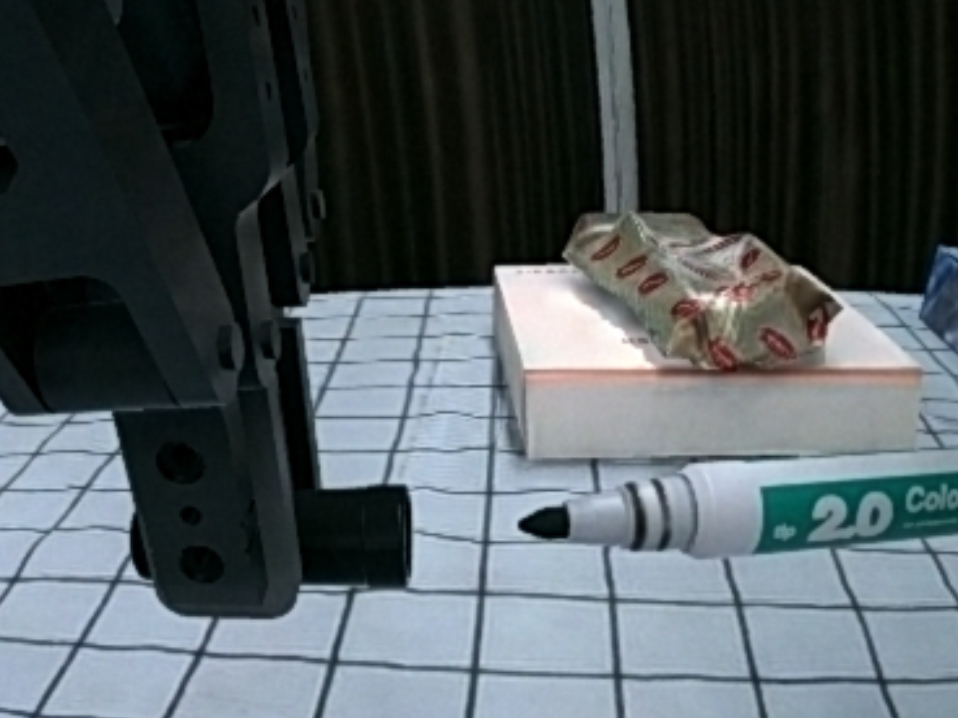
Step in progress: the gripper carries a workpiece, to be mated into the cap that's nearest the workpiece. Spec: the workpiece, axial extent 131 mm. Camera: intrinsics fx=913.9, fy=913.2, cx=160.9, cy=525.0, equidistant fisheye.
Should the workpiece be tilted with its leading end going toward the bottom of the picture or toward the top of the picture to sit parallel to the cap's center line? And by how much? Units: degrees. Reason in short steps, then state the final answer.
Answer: Leading end at (518, 525)
50 mm back along its center line: (785, 504)
If it were straight, that would be at (808, 521)
The difference has a component of 17.6 px toward the top of the picture
At about 6.03 px/mm, that's 17.6 / 6.03 = 2.9 mm
Its back end leans asin(2.9 / 50) = 3° that way, so its leading end points toward the bottom of the picture
So: 3° up
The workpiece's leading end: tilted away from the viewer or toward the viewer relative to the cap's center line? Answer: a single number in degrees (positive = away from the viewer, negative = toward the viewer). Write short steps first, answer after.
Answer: If it were straight, the workpiece would be seen about 92° from end-on
It's seen about 103° from end-on
Its back end leans 103 - 92 = 11° away from the viewer, so its leading end points toward the viewer
So: -11
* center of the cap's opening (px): (408, 536)
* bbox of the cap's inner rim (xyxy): [405, 495, 412, 578]
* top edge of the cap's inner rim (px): (408, 494)
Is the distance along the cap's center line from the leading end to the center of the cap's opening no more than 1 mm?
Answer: no
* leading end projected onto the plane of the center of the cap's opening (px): (412, 527)
